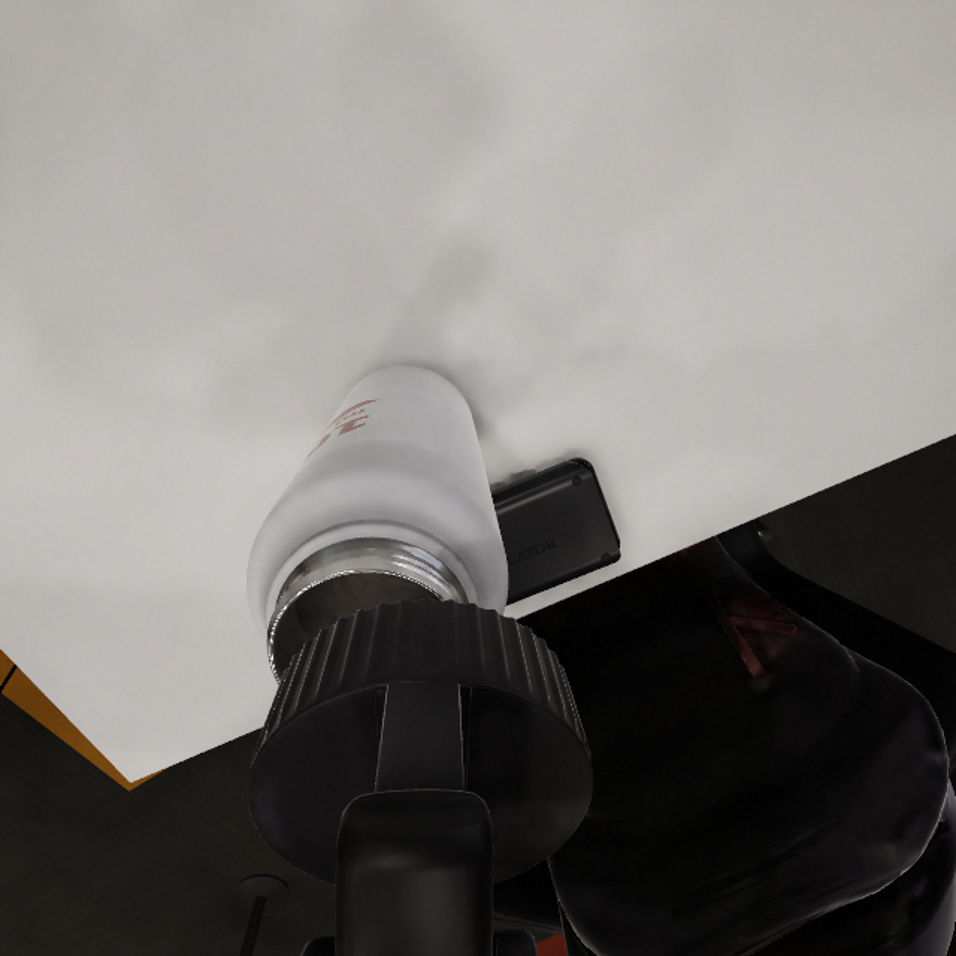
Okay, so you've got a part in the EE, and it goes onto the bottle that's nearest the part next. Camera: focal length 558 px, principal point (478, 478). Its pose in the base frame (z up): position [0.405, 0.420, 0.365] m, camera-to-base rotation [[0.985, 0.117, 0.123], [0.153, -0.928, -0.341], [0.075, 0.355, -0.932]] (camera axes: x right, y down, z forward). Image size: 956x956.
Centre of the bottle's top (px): (369, 655)
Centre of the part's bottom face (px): (426, 711)
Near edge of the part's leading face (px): (441, 597)
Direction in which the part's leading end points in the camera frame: [-0.06, -0.46, 0.89]
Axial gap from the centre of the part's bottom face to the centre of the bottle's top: 30.8 mm
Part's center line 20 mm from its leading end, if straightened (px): (425, 785)
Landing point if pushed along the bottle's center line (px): (427, 631)

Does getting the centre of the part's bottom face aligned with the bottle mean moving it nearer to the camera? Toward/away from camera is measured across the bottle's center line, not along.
No

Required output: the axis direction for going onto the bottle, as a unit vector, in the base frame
[0.00, 0.00, -1.00]

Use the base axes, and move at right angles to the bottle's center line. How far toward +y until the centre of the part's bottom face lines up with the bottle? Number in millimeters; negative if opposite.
-10.0

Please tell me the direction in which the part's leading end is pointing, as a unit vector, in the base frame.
[-0.01, 0.11, -0.99]

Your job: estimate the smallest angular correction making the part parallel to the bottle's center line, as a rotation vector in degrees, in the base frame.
[-6, 0, 0]

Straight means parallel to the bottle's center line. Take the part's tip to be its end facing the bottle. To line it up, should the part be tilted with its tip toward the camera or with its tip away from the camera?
Tilt it 6° with its tip away from the camera.

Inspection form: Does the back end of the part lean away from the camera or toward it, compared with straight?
The back end leans 6° away from the camera.

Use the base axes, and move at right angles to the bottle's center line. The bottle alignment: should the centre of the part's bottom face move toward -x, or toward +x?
-x
